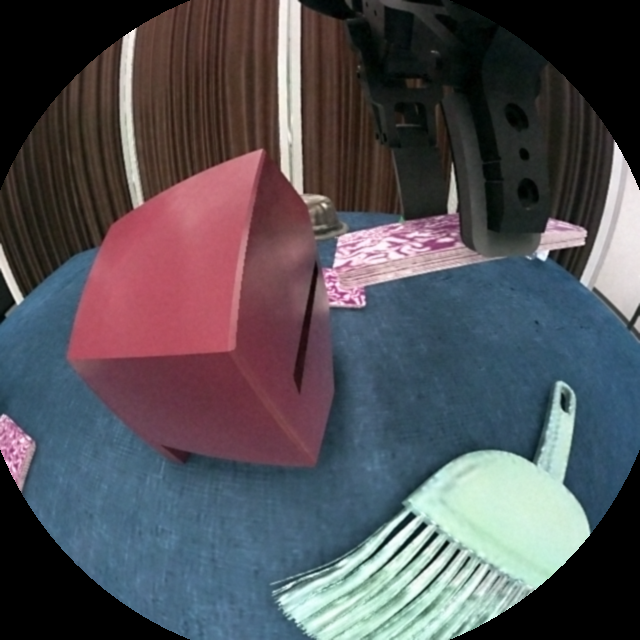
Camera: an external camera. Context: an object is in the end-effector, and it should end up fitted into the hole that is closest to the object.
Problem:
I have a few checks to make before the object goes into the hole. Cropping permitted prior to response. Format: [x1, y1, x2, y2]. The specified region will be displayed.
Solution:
[240, 140, 560, 460]
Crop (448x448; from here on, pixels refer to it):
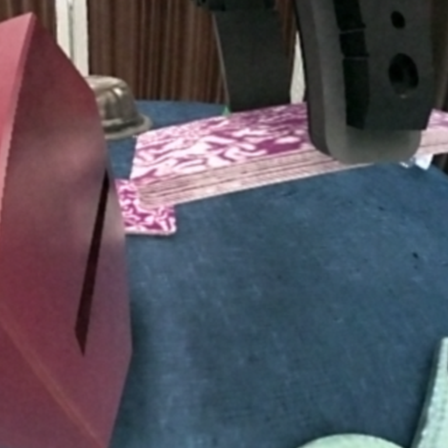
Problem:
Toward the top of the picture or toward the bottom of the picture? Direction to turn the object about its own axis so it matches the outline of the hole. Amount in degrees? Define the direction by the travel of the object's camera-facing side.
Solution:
10.2 degrees down
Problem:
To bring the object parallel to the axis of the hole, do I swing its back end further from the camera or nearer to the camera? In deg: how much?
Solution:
1.3 degrees further
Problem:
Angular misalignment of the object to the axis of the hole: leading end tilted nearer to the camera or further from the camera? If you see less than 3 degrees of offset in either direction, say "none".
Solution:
none
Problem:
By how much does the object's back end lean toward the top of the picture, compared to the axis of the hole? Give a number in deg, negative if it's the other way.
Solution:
5.3
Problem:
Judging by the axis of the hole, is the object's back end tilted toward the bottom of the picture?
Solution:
no
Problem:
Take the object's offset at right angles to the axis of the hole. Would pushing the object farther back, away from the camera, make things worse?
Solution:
Yes
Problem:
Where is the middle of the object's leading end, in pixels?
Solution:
[136, 160]
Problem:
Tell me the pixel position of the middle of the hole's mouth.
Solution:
[97, 233]
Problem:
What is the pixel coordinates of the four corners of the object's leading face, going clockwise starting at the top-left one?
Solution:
[136, 134], [140, 147], [134, 209], [127, 185]
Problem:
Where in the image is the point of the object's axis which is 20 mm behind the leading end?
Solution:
[213, 142]
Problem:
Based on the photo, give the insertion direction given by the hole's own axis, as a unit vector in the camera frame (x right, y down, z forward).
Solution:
[-0.98, 0.12, 0.18]
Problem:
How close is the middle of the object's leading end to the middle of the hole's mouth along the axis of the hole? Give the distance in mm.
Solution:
10.1 mm
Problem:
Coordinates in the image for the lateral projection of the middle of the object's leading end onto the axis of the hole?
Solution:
[142, 227]
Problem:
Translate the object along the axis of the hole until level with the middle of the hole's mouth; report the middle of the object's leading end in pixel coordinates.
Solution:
[97, 166]
